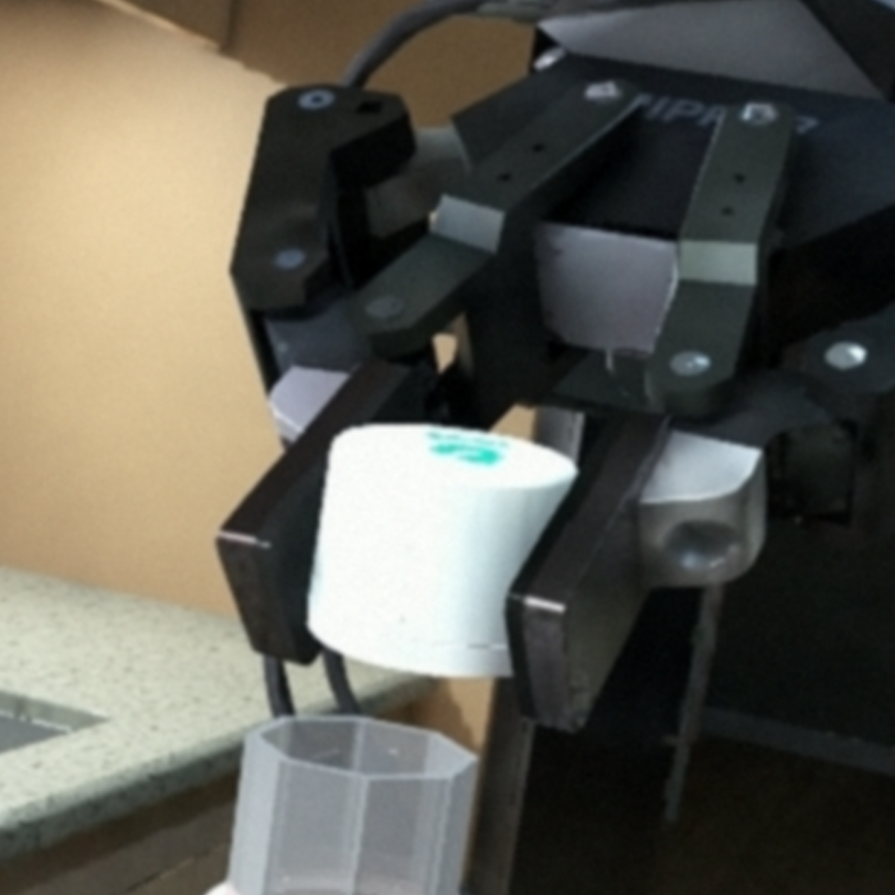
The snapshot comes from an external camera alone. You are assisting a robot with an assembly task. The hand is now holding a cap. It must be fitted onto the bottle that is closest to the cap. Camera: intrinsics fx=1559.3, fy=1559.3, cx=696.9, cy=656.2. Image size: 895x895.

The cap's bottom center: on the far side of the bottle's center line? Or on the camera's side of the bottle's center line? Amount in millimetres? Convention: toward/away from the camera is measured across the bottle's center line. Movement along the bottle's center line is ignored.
Far side, 11.7 mm
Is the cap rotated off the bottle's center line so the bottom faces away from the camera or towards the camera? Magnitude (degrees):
Away, 7°
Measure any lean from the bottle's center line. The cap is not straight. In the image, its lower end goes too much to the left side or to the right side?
right
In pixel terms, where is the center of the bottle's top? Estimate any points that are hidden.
[364, 745]
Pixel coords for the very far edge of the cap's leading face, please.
[442, 595]
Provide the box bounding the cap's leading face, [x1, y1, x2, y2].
[307, 593, 568, 679]
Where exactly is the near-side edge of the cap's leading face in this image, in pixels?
[437, 677]
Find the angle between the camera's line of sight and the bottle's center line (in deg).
75°
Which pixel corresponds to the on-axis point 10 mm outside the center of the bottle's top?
[375, 664]
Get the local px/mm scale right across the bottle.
8.6
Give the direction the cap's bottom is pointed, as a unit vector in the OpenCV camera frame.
[-0.15, 0.94, 0.31]
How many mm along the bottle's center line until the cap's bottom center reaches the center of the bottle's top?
12.5 mm
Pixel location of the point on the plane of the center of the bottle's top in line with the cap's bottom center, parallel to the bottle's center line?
[426, 728]
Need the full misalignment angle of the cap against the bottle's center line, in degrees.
8°
